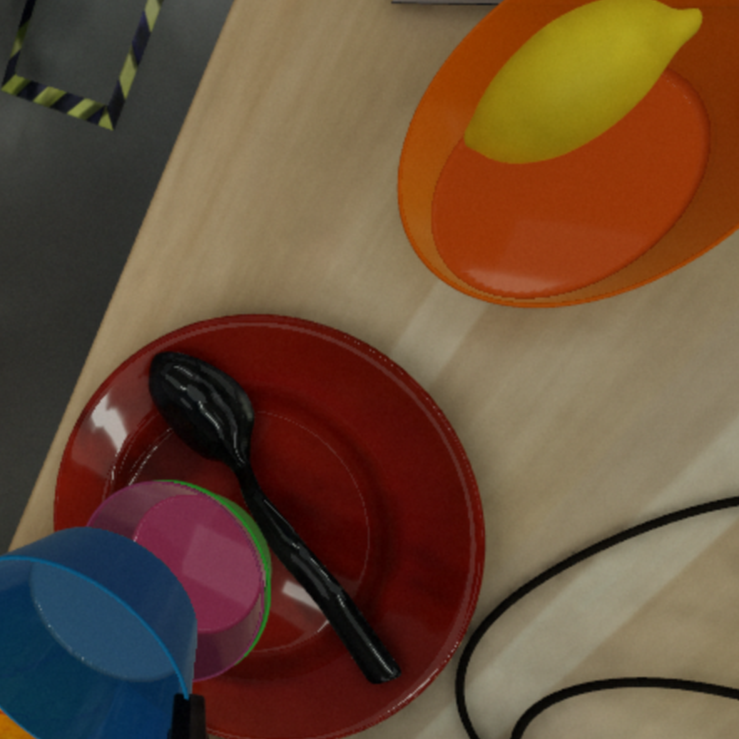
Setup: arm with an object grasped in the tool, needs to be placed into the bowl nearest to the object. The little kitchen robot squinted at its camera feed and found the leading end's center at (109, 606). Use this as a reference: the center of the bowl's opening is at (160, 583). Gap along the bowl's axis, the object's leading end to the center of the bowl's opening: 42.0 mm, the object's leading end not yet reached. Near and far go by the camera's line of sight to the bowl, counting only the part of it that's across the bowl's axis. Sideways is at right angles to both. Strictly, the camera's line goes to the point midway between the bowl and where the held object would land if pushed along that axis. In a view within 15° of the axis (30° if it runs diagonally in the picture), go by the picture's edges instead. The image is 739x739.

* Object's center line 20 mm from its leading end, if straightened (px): (87, 619)

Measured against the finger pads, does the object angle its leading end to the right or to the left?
Right
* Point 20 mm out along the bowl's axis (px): (144, 593)

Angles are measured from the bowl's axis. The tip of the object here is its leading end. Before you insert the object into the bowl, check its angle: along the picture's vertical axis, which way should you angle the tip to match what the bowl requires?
Down

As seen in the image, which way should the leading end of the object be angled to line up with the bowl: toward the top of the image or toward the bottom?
bottom
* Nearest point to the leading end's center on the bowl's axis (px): (124, 605)

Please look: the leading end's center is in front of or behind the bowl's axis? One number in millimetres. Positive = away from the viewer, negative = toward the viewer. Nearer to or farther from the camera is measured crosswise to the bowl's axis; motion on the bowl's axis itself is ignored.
9
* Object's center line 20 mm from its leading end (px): (90, 631)
